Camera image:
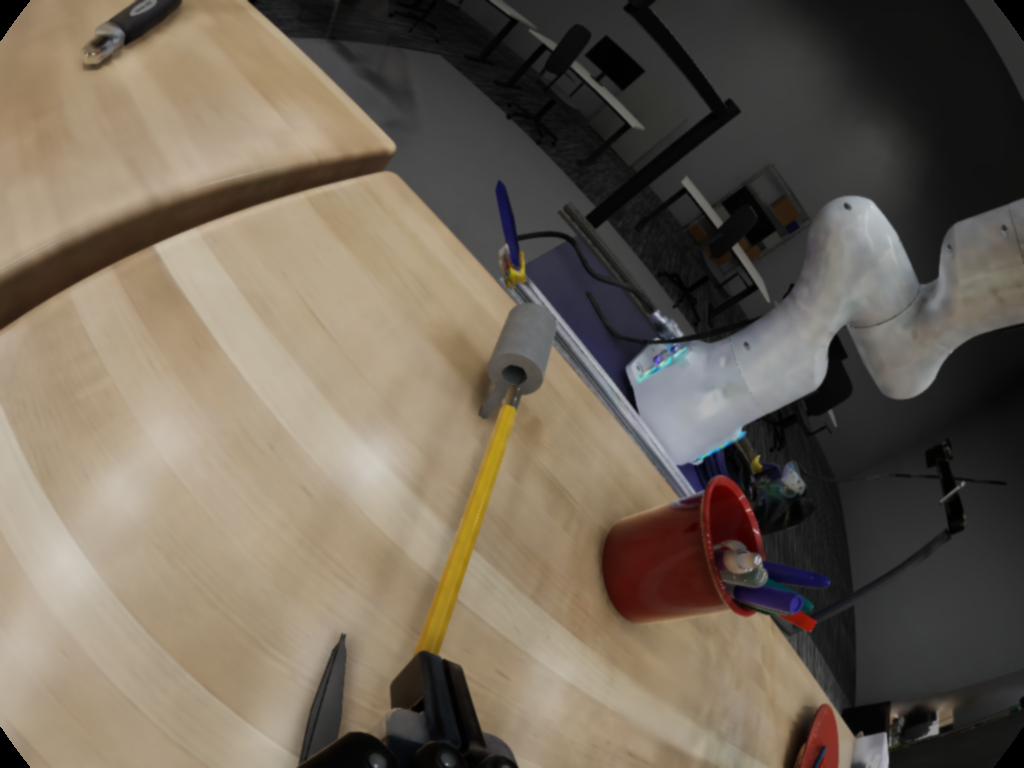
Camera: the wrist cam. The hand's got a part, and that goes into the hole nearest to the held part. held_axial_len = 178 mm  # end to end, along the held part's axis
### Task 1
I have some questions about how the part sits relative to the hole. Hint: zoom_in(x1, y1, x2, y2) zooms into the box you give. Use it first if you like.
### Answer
zoom_in(460, 330, 570, 440)
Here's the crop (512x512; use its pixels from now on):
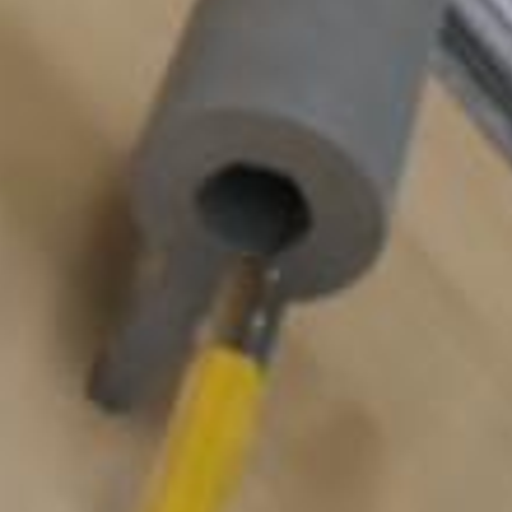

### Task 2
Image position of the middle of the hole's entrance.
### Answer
[254, 209]

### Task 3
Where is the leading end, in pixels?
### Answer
[261, 273]

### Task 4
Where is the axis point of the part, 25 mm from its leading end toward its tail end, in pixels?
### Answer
[202, 449]

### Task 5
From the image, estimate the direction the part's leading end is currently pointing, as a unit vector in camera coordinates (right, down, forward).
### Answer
[0.23, -0.67, 0.71]

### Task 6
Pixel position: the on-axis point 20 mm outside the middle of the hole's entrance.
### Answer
[211, 340]

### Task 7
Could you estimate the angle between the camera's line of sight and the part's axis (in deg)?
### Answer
46 deg

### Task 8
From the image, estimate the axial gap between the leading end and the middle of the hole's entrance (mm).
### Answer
11.0 mm

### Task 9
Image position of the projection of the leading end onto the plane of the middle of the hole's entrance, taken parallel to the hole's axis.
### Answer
[283, 203]

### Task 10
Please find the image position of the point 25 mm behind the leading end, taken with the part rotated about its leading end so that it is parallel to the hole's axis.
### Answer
[203, 453]

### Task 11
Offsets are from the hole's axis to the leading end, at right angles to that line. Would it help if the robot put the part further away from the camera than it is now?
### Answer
Yes

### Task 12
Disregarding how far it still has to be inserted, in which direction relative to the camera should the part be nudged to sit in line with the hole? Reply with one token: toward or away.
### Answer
away

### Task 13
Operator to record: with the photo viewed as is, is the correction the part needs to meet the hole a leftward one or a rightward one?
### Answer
Leftward

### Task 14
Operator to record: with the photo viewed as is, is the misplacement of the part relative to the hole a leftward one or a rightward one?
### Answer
Rightward

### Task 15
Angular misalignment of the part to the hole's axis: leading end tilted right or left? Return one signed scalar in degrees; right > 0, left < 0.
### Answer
1

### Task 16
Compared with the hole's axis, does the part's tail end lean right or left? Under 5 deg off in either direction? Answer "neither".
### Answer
neither
